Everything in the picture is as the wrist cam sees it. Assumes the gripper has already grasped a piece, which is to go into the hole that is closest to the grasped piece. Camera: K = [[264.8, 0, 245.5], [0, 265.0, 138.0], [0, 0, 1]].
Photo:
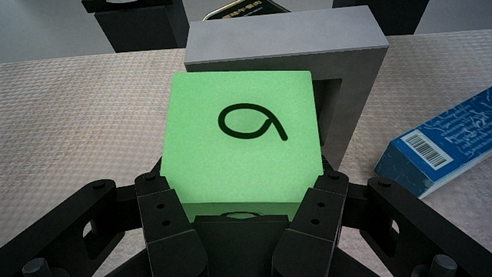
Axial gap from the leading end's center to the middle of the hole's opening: 0.65 cm
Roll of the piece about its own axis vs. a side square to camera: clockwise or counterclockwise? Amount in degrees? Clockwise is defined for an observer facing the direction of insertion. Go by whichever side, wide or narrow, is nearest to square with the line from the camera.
Counterclockwise, 1 degree
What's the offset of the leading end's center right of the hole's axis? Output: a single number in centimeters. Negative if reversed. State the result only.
-2.34
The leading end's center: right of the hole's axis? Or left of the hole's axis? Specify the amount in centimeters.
Left, 2.34 cm
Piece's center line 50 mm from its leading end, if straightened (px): [243, 177]
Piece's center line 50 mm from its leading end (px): [241, 183]
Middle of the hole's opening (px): [278, 121]
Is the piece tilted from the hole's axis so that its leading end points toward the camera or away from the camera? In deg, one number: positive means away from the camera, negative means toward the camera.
-10
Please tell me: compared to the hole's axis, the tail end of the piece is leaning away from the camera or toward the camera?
Away
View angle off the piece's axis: 57 degrees
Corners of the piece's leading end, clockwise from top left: [171, 69], [310, 69], [290, 131], [195, 131]
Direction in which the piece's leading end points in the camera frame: [0.00, -0.90, 0.43]
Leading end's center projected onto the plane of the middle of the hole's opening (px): [242, 98]
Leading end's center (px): [242, 106]
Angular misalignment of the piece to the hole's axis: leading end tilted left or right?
Right
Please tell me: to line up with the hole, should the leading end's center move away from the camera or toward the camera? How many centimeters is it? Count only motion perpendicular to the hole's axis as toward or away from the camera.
Away, 2.66 cm
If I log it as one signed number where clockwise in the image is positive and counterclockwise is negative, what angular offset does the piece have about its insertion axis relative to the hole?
5°
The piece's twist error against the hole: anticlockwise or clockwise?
The twist error is clockwise.
